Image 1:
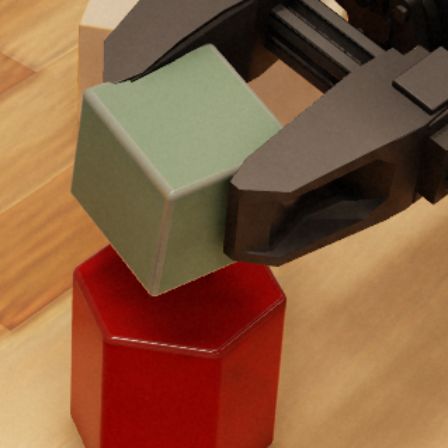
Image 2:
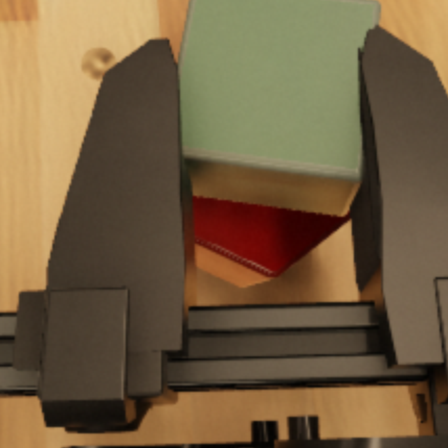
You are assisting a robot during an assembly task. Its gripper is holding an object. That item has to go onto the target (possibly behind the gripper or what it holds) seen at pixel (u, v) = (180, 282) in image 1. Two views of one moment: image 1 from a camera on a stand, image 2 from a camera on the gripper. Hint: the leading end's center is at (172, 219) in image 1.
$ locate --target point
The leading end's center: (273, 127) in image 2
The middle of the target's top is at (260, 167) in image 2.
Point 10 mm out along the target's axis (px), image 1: (182, 243)
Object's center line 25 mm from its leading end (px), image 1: (191, 129)
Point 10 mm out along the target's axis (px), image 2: (268, 156)
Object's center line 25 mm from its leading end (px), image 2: (271, 79)
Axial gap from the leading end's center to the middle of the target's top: 0.0182 m
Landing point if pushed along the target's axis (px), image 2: (257, 150)
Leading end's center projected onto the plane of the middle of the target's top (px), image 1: (169, 291)
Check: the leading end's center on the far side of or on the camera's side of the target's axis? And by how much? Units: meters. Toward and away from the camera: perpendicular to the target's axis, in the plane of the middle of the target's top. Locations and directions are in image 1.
Camera's side, 0.0028 m
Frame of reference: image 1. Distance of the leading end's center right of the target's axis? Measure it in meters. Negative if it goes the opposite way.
-0.0021
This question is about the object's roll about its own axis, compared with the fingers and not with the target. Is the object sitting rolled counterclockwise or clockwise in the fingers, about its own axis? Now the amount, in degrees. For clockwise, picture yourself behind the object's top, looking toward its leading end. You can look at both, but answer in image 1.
Clockwise, 10°
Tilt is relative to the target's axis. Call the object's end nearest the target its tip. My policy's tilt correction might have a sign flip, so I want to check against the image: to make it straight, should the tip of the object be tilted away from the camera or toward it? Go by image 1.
The tip should be tilted toward the camera.
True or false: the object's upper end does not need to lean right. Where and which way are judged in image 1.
true
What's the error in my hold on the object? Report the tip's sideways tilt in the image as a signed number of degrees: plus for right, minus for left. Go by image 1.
-6°
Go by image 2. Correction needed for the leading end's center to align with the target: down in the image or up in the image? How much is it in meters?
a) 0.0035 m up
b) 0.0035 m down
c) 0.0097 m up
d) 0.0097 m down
b
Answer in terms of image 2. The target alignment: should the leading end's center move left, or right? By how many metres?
Right, 0.0005 m
